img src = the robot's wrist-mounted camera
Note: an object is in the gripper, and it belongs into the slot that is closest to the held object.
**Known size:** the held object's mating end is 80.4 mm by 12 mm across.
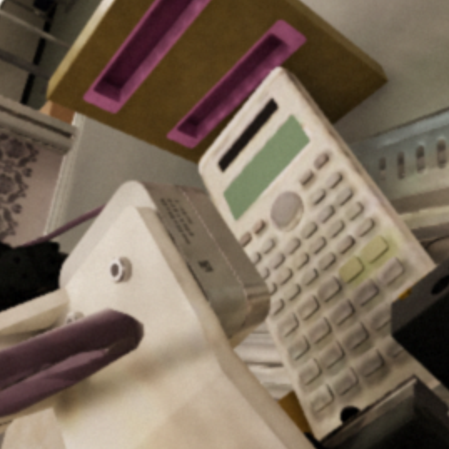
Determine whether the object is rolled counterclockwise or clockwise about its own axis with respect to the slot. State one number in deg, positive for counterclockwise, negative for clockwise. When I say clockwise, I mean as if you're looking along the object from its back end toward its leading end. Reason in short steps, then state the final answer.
Across its leading end, its midline runs from [205, 163] to [281, 70]
Matched to the slot, that would run from [205, 163] to [281, 69]
So it's rolled about 0°
So: 0

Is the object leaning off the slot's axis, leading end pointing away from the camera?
Yes

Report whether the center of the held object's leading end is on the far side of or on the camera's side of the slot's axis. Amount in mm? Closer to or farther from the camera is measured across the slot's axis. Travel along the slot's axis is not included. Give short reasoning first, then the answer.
Leading end at [241, 119], slot at [230, 91]
Gap along the axis ≈ 9.9 mm
Pushed straight in, it lands at [239, 107]
Its miss has a component of 17.4 px away from the camera
Scale that way ≈ 1.25 px/mm
Offset = 17.4 / 1.25 = 13.9 mm
So: Far side, 13.9 mm

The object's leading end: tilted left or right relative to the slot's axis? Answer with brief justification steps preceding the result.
Leading end at [241, 119]
50 mm back along its center line: [273, 175]
If it were straight, that would be at [253, 186]
The difference has a component of 20.9 px right
At about 1.9 px/mm, that's 20.9 / 1.9 = 11.0 mm
Its back end leans asin(11.0 / 50) = 13° that way, so its leading end points left
So: Left
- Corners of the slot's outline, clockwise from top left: [270, 32], [293, 48], [198, 140], [175, 129]
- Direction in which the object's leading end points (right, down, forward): [-0.33, -0.68, 0.65]
